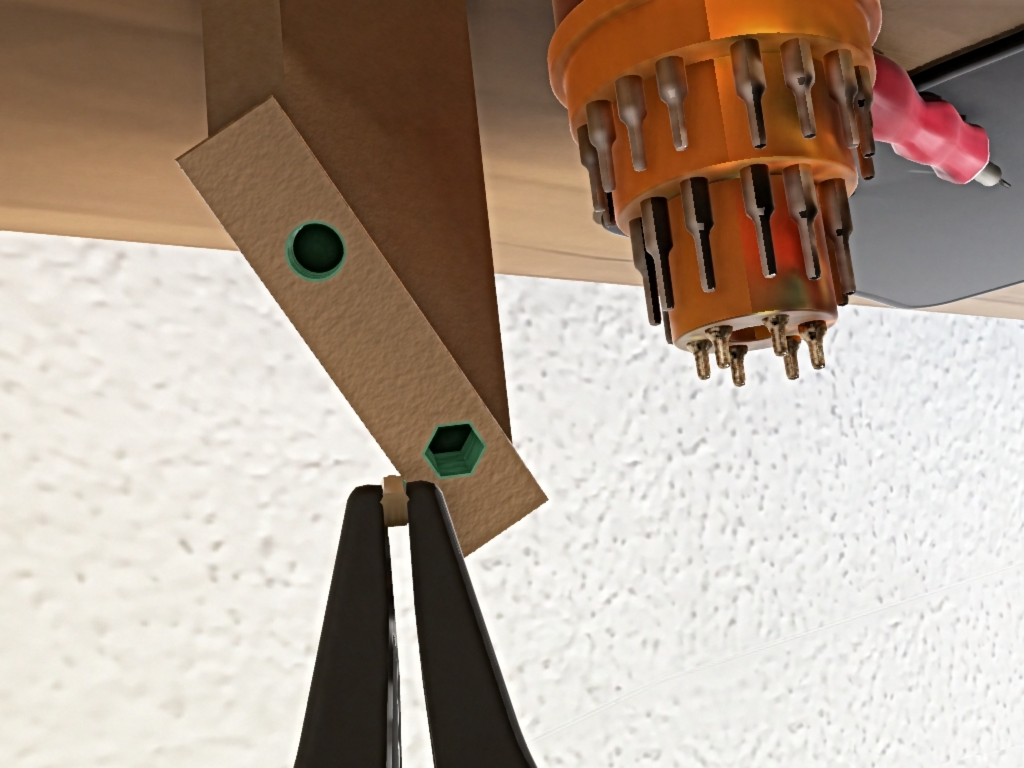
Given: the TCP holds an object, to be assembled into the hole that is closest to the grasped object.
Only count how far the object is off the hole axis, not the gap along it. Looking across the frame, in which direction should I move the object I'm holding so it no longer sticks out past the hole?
To the right.
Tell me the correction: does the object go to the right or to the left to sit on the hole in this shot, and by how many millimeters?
To the right, 8.5 millimeters
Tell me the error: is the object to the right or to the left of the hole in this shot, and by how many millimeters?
To the left, 8.5 millimeters
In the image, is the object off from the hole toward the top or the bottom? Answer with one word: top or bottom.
bottom
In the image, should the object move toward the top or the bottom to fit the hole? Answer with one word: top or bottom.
top
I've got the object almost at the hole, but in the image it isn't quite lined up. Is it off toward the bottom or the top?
bottom
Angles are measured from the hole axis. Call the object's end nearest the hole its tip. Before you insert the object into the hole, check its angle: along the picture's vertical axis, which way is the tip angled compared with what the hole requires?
Down
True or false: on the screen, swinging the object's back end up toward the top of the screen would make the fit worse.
True
